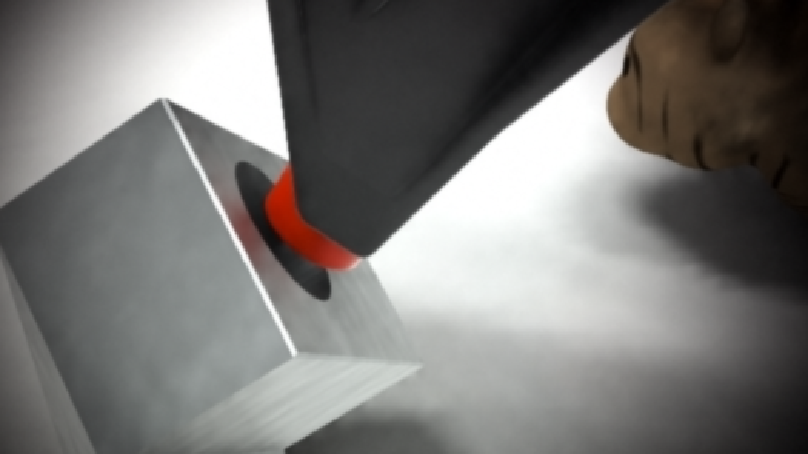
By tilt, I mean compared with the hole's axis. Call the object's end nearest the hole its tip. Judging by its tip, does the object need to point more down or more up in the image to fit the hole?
up
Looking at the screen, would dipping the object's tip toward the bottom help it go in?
No
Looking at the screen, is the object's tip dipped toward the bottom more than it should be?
Yes
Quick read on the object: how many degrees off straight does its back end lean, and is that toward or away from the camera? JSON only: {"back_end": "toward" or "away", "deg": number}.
{"back_end": "toward", "deg": 13.8}
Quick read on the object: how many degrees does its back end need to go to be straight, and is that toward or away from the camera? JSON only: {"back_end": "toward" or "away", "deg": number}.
{"back_end": "away", "deg": 13.8}
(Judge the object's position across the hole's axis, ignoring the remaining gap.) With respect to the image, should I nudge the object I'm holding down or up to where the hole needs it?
up
